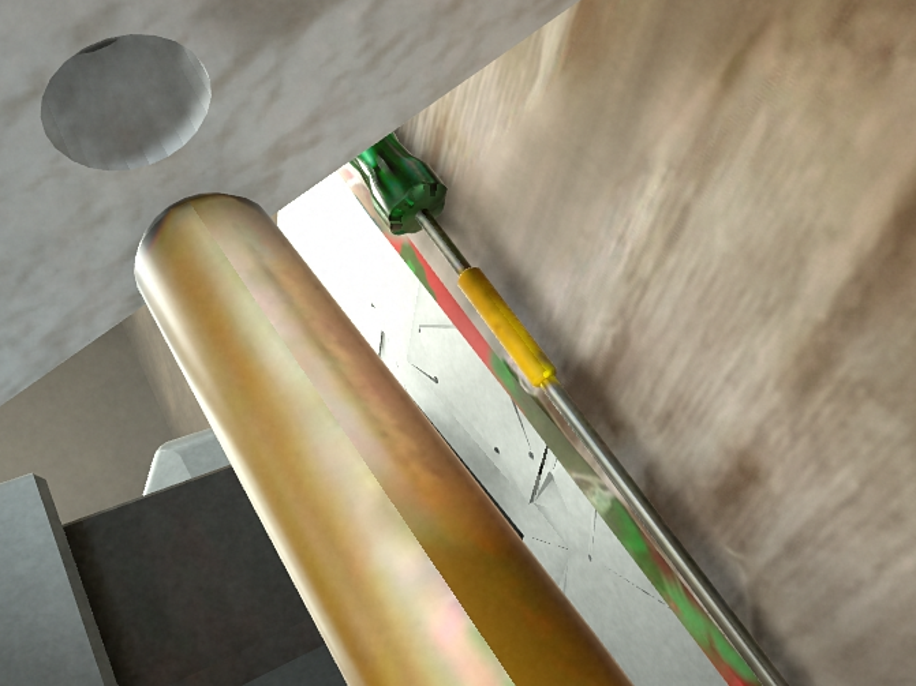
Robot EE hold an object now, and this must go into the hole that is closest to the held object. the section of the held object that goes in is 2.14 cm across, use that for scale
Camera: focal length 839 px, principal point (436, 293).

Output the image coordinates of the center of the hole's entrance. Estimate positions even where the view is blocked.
(130, 106)

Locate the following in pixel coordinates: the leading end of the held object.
(199, 242)

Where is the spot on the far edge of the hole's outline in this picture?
(157, 161)

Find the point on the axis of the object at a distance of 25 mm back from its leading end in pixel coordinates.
(274, 360)

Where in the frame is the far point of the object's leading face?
(220, 282)

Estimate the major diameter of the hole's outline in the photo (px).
173

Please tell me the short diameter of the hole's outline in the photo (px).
133

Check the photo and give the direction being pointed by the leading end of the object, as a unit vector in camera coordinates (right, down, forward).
[-0.54, -0.63, 0.55]

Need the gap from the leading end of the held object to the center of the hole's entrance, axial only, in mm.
26.5

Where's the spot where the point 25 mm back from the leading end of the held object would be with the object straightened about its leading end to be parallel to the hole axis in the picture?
(268, 378)

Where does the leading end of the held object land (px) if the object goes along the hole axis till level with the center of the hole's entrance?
(139, 123)

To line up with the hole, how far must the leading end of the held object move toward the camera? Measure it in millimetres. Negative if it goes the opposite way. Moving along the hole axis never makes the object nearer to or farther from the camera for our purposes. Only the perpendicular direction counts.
3.8

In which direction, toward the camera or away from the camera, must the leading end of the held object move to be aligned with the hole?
toward

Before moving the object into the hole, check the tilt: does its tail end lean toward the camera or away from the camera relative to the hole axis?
toward

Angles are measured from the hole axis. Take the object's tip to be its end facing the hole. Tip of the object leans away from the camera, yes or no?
Yes

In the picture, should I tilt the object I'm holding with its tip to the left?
No

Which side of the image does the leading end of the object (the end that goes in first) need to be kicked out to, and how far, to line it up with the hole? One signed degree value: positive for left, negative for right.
-4°

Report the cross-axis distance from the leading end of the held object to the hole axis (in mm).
3.8
